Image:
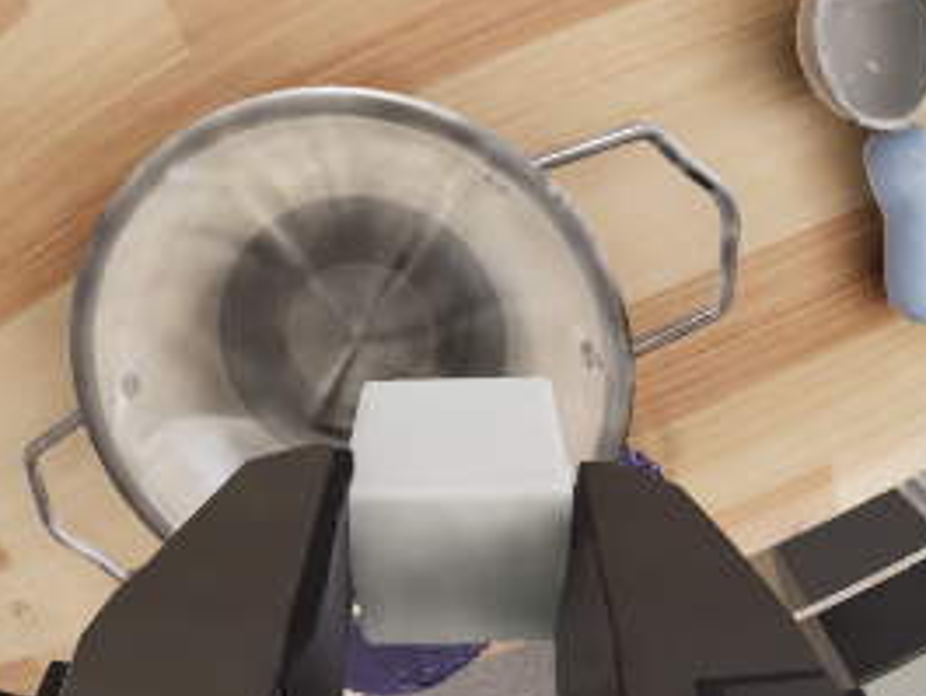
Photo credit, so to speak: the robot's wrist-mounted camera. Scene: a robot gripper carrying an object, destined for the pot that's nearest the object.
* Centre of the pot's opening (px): (333, 394)
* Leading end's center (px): (458, 452)
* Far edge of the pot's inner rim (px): (294, 602)
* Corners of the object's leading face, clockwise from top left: (361, 377), (550, 372), (544, 516), (379, 521)
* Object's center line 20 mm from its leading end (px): (459, 553)
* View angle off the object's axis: 36°
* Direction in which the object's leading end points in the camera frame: [-0.04, -0.47, 0.88]
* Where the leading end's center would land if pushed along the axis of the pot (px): (461, 395)
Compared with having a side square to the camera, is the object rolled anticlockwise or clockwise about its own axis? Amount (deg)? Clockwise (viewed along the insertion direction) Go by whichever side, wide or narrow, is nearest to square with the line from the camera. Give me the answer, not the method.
Anticlockwise, 2°
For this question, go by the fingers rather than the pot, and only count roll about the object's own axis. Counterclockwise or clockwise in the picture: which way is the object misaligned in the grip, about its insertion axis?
counterclockwise
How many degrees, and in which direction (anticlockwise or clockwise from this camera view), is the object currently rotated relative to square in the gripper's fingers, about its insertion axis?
6°, anticlockwise
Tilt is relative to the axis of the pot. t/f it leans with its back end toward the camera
false
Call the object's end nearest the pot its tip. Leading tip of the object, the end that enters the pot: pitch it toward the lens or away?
Away
